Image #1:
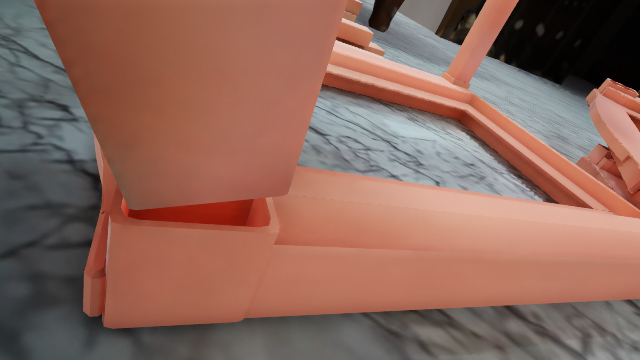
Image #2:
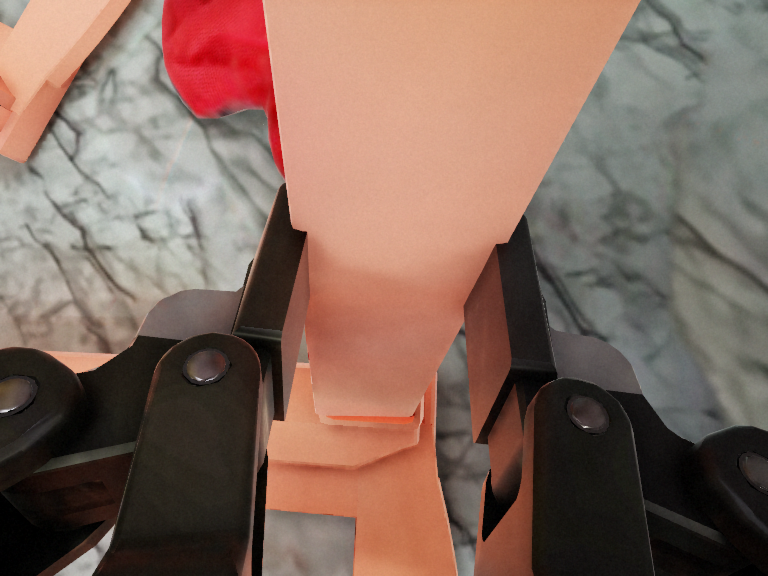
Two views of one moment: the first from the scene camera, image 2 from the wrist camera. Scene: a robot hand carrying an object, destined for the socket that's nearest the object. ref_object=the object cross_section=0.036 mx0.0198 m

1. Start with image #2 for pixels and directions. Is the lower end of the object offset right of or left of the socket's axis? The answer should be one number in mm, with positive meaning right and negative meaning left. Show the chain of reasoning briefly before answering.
Leading end at [364, 389], socket at [369, 396]
Gap along the axis ≈ 12.6 mm
Pushed straight in, it lands at [370, 387]
Its miss has a component of 1.1 px right
Scale that way ≈ 2.48 px/mm
Offset = 1.1 / 2.48 = 0.4 mm
=> 0.4
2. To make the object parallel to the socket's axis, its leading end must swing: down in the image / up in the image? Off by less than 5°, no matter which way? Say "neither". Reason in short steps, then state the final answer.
Leading end at [364, 389]
50 mm back along its center line: [374, 337]
If it were straight, that would be at [330, 400]
The difference has a component of 63.3 px up in the image
At about 3.63 px/mm, that's 63.3 / 3.63 = 17.4 mm
Its back end leans asin(17.4 / 50) = 20° that way, so its leading end points down in the image
=> Up
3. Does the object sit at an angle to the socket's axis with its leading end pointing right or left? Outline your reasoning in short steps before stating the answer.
Leading end at [364, 389]
50 mm back along its center line: [374, 337]
If it were straight, that would be at [330, 400]
The difference has a component of 40.1 px right
At about 3.51 px/mm, that's 40.1 / 3.51 = 11.4 mm
Its back end leans asin(11.4 / 50) = 13° that way, so its leading end points left
=> Left
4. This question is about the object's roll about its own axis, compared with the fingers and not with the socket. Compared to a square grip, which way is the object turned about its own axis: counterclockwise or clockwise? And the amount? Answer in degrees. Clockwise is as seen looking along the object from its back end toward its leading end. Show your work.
Across its leading end, its midline runs from [316, 388] to [412, 390]
Square in the fingers, that would run from [316, 383] to [412, 395]
So it's rolled about 6° counterclockwise
=> 6° counterclockwise
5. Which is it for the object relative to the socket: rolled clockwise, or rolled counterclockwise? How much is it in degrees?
4° counterclockwise
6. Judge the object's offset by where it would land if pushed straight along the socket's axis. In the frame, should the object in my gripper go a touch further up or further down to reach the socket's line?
down
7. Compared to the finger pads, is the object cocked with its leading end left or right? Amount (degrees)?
1° right
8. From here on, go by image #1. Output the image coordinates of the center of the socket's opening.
[201, 197]
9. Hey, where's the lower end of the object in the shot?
[210, 166]
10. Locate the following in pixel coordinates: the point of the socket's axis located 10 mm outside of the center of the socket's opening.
[208, 167]
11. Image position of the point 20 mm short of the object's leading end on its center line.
[207, 110]
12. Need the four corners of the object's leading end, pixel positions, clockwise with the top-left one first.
[128, 137], [276, 132], [290, 195], [126, 211]
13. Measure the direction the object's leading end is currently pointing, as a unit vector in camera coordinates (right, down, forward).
[-0.23, 0.53, 0.82]
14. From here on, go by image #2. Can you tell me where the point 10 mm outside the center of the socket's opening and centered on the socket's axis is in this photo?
[365, 398]
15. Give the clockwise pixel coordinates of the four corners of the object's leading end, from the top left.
[317, 363], [412, 365], [413, 416], [314, 415]
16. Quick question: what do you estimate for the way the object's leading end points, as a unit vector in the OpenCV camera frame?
[-0.09, 0.47, 0.88]
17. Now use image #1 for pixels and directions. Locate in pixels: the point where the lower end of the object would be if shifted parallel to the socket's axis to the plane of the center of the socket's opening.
[200, 206]
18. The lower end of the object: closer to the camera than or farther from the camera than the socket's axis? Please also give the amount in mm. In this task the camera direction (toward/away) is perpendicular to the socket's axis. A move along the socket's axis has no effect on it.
3.3 mm closer
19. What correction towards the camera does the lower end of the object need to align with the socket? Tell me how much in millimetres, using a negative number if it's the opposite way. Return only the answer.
-3.3
